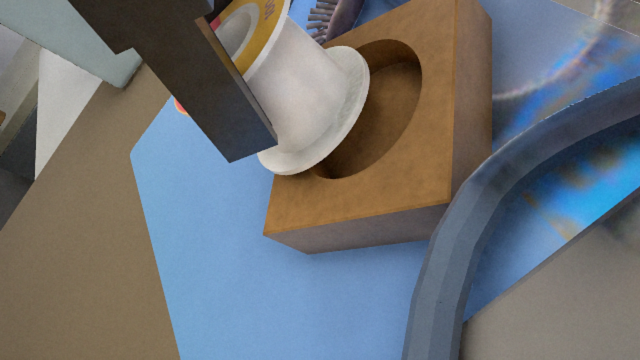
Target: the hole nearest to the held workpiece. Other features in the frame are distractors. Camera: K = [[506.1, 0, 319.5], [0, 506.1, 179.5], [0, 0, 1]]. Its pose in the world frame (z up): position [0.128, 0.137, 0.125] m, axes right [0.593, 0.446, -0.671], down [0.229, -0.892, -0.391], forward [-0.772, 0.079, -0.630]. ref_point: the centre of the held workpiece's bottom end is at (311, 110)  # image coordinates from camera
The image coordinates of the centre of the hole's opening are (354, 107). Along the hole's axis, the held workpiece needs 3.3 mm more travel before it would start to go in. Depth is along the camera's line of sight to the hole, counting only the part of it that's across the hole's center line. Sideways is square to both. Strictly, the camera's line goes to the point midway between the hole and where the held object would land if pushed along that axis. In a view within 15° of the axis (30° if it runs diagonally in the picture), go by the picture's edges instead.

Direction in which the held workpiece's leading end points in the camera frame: [0.66, 0.45, 0.60]
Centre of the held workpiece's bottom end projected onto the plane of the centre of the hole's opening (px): (317, 115)
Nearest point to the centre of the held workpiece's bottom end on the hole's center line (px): (348, 102)
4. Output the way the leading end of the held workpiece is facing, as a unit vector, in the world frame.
[0.03, -0.06, -1.00]
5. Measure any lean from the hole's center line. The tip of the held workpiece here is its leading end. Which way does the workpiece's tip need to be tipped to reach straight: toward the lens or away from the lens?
Away from the lens, by 3°.
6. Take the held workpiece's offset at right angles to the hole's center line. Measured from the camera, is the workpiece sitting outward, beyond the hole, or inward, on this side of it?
Outward
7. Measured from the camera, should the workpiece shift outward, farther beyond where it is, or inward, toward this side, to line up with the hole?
Inward
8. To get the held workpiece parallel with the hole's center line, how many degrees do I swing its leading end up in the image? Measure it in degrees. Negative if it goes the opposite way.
3
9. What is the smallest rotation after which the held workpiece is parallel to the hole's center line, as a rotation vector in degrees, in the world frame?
[4, 2, 0]
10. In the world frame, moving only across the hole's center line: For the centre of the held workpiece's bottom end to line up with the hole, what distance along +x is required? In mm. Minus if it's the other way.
16.3
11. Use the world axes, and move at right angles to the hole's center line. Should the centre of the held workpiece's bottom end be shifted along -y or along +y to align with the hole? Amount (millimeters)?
+y, 5.3 mm
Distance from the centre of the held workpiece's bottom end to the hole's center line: 17.1 mm
